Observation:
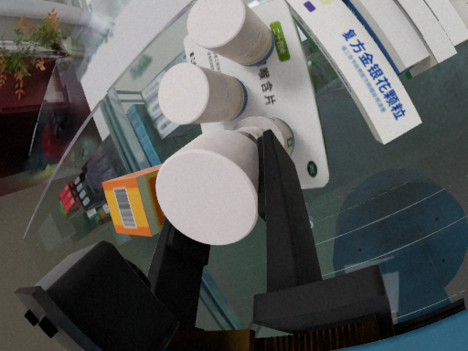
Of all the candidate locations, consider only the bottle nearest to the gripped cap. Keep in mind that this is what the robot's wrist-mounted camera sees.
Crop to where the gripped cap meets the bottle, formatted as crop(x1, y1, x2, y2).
crop(130, 90, 310, 270)
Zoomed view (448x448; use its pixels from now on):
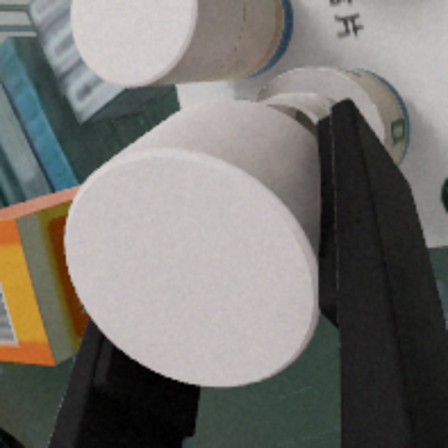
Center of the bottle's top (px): (278, 154)
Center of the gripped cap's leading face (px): (237, 207)
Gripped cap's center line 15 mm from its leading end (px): (208, 246)
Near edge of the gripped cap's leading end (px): (336, 165)
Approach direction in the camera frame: [0.41, -0.23, 0.88]
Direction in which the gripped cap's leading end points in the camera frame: [0.27, -0.42, 0.87]
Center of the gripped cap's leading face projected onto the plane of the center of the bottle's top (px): (302, 175)

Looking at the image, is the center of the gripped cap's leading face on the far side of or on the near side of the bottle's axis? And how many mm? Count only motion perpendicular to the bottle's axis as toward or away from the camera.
3.5 mm to the near side

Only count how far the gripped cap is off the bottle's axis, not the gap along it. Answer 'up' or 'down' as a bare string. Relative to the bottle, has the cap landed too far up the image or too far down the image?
down

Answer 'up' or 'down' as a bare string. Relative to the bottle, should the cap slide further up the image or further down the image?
up

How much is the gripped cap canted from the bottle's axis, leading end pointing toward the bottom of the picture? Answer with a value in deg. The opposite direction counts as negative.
-13.6

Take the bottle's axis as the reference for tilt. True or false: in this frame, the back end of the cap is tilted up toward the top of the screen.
False

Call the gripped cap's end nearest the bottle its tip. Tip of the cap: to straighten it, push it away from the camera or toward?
Toward
